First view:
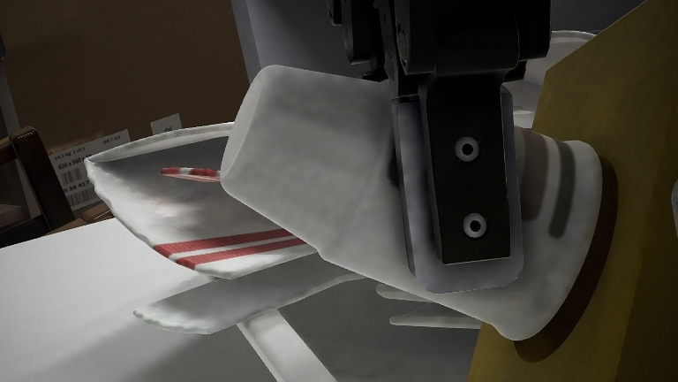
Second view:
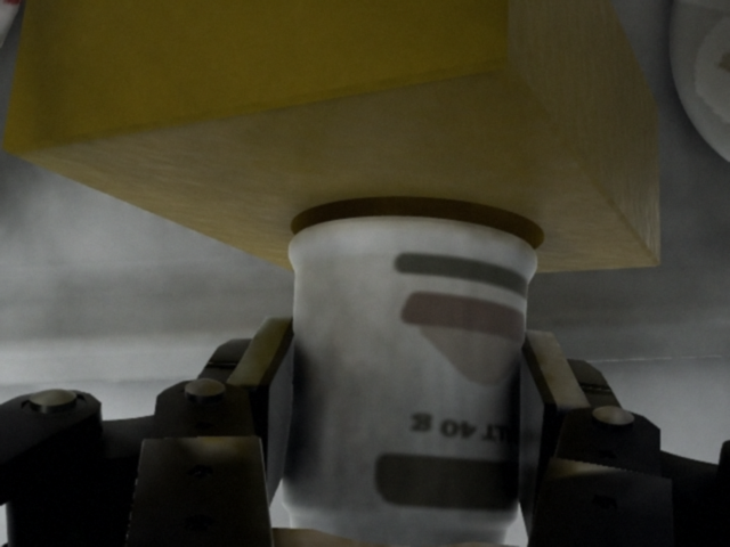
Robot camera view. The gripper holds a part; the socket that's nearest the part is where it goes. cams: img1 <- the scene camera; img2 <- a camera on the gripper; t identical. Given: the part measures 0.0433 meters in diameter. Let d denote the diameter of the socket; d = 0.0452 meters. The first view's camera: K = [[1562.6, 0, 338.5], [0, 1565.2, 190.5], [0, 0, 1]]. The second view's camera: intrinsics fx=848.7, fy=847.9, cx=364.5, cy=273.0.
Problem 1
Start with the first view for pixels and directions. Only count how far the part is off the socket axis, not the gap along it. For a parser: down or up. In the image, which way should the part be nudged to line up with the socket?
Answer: down

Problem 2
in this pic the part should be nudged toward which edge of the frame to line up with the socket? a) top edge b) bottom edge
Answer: b

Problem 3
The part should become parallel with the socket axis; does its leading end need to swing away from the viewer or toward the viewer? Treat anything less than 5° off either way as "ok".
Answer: ok

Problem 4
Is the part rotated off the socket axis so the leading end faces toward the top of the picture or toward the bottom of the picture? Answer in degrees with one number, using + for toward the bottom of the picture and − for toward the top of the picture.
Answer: 0.2
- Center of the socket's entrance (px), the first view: [562, 258]
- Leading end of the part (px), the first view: [551, 242]
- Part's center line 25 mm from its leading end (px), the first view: [442, 201]
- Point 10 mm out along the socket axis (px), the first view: [519, 242]
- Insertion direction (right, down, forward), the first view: [0.92, 0.34, 0.21]
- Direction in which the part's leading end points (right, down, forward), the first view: [0.92, 0.34, 0.21]
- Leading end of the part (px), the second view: [412, 251]
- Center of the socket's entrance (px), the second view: [416, 236]
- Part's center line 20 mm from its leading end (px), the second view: [406, 364]
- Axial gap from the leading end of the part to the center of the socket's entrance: 3.4 mm
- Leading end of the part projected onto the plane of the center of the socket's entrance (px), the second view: [413, 232]
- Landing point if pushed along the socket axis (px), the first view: [565, 248]

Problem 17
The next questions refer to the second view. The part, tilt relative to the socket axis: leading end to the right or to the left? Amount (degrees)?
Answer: Right, 0.1°

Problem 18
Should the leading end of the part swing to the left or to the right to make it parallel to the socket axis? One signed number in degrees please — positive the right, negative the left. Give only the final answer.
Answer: -0.1
